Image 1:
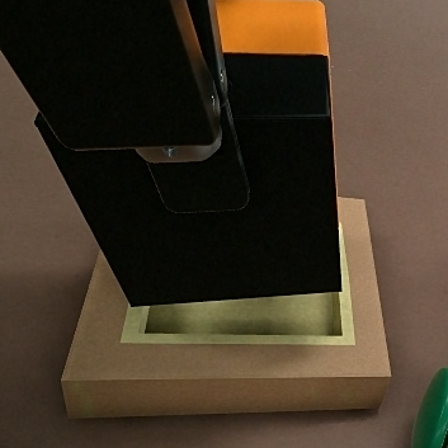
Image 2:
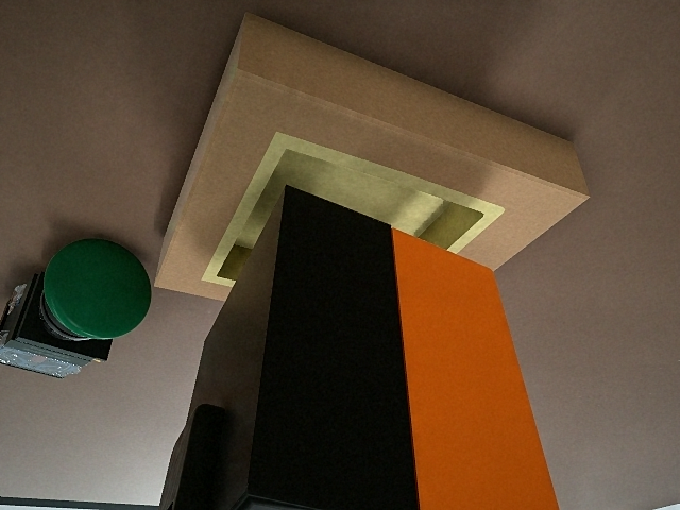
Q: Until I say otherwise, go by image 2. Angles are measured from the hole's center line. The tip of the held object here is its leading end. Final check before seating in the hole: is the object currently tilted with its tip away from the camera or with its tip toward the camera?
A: It is tilted with its tip 13° away from the camera.
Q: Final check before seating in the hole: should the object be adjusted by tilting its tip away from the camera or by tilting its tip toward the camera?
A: It should be adjusted by tilting its tip 13° toward the camera.
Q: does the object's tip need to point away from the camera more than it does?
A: no
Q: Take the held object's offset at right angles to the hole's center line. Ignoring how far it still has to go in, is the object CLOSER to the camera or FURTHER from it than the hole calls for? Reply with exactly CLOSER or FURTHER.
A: CLOSER
